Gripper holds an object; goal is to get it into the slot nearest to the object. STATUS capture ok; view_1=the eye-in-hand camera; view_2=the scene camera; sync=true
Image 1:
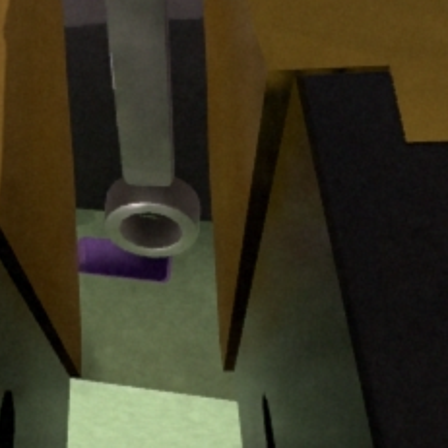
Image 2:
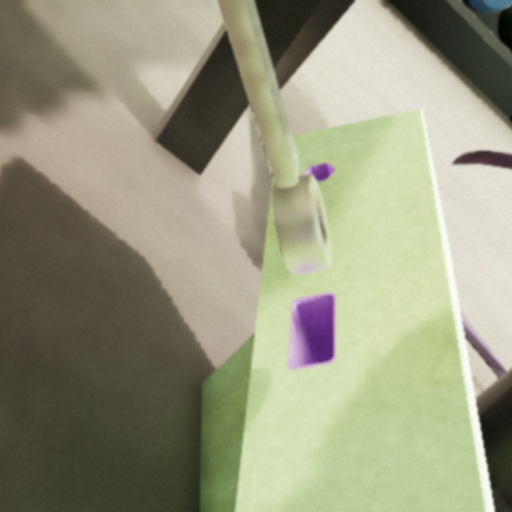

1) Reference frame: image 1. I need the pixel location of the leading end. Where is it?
(153, 242)
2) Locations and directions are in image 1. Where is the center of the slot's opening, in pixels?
(122, 259)
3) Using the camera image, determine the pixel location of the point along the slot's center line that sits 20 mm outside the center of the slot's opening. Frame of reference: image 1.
(119, 193)
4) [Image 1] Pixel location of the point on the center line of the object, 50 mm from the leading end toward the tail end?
(138, 33)
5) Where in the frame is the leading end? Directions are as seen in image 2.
(313, 260)
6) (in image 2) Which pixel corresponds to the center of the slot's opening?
(312, 329)
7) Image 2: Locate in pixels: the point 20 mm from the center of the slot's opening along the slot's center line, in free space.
(281, 241)
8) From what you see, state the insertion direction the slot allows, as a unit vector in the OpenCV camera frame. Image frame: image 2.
[0.25, 0.76, 0.60]
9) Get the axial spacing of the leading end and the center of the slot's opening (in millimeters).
10.2 mm
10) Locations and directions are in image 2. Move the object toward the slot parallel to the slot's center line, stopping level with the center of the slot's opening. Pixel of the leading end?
(327, 303)
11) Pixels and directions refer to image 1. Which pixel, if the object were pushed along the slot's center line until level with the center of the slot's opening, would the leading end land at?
(153, 274)
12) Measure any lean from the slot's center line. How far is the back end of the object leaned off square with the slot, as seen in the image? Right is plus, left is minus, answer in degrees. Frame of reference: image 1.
-2°
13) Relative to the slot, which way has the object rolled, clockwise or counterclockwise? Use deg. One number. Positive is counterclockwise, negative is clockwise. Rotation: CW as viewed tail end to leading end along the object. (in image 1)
2
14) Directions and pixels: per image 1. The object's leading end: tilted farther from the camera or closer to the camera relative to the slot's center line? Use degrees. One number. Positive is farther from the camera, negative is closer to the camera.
1
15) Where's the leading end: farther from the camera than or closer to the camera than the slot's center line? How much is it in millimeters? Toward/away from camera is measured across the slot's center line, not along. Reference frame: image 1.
Closer, 3.4 mm
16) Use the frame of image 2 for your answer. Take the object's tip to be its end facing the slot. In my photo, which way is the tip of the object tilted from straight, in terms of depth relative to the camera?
Away from the camera
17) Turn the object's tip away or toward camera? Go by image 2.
toward
